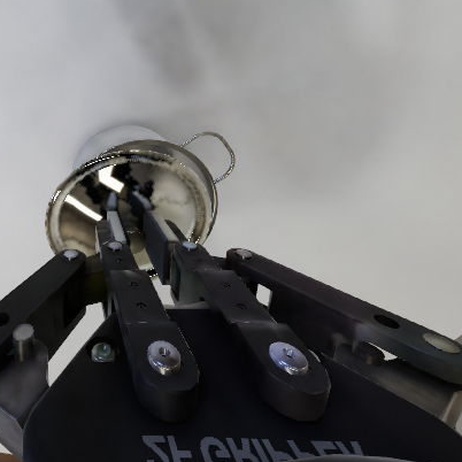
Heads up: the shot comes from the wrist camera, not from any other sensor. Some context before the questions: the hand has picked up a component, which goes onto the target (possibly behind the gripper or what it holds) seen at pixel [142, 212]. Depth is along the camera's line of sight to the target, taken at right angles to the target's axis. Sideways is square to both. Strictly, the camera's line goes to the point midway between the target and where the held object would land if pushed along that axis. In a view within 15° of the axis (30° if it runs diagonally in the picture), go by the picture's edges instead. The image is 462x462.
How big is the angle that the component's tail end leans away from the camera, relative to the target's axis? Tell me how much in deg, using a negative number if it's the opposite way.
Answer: 7.8
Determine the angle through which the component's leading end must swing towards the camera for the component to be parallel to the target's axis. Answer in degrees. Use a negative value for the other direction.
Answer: -7.8
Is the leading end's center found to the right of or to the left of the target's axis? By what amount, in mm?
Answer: 12 mm left
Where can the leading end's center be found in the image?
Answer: x=126, y=223
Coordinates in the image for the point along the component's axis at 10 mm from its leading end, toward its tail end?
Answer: x=129, y=233
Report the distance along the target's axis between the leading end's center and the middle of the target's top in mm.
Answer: 10 mm
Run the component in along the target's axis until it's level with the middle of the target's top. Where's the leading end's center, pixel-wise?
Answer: x=123, y=215
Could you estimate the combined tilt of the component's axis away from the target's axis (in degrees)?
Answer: 8.3
